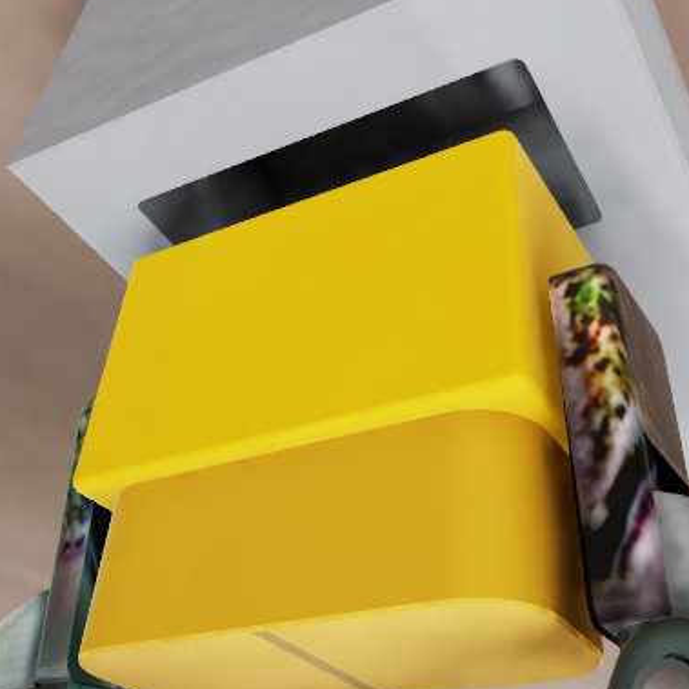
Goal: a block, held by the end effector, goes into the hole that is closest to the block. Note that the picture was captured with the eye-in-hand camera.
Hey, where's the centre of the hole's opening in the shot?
(366, 212)
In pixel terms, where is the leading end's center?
(359, 262)
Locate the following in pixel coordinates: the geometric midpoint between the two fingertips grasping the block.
(335, 329)
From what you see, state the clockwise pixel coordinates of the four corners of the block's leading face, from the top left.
(130, 260), (509, 125), (596, 265), (251, 362)
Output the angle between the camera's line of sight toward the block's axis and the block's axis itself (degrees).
52
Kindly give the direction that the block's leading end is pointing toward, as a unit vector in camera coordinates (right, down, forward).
[0.05, -0.77, 0.64]
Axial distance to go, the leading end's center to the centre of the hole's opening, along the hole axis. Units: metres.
0.0100 m
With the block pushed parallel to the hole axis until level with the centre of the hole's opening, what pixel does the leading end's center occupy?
(364, 215)
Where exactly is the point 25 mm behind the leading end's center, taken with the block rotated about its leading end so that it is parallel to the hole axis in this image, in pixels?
(345, 404)
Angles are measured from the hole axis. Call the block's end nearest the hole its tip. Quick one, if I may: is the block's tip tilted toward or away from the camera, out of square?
Toward
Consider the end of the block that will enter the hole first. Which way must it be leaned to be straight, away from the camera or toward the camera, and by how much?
Away from the camera, 4°
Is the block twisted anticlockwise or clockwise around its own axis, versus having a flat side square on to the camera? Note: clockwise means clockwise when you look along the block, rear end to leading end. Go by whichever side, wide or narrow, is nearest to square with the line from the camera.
anticlockwise
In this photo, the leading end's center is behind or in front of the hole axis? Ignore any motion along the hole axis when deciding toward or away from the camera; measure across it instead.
behind
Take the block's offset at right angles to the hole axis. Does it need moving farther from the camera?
No.
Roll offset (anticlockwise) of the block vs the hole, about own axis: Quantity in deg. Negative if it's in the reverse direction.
1
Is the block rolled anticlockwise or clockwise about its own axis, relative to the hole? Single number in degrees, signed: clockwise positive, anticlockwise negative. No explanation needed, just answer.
-1
